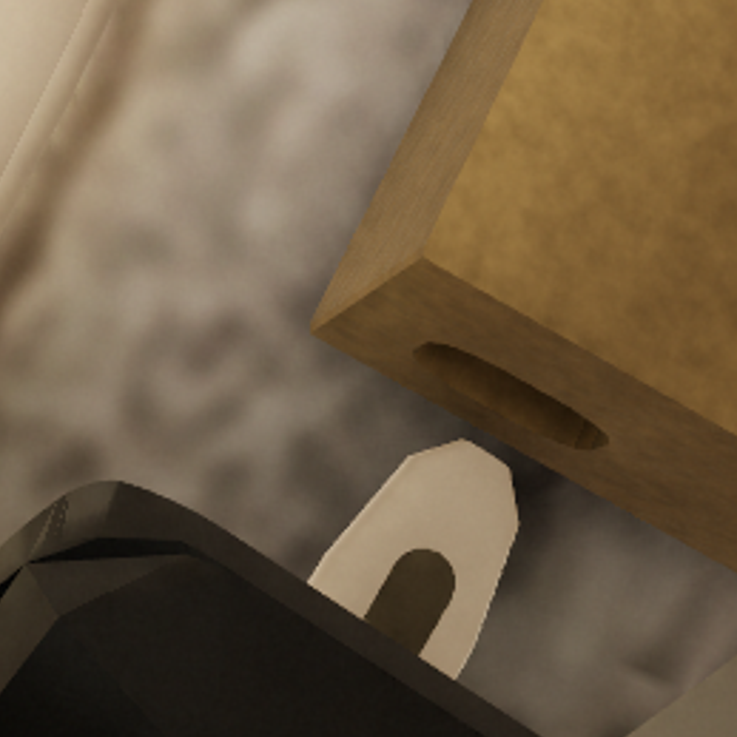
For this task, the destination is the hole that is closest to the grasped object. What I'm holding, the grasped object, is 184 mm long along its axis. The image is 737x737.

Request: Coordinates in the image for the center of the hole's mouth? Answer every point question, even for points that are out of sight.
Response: [509, 397]
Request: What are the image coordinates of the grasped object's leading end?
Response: [484, 454]
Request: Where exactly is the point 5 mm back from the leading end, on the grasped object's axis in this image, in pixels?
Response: [449, 514]
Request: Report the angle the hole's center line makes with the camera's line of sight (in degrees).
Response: 73
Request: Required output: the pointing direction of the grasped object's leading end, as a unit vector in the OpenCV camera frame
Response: [0.52, -0.81, 0.26]
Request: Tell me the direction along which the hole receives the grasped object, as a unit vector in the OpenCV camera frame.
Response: [0.43, -0.82, 0.37]
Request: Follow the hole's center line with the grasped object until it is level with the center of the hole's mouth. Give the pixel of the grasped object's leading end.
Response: [498, 424]
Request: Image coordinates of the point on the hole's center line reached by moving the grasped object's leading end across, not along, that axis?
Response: [495, 428]
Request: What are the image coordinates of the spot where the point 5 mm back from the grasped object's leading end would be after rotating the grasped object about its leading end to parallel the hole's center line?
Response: [456, 517]
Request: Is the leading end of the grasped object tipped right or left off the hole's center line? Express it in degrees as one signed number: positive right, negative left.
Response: 6
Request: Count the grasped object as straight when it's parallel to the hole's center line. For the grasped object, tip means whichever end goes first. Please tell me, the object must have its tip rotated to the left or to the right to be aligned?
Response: To the left.
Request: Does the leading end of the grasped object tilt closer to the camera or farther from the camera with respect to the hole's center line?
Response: Closer
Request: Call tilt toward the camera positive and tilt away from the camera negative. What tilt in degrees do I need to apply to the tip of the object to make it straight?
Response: -6°
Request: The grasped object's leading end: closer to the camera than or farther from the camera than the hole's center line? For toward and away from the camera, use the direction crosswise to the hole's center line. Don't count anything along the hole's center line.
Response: Farther
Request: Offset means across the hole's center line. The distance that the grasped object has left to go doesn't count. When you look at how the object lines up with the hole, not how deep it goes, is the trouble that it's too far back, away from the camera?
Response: Yes
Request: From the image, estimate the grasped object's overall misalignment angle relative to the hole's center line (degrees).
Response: 9
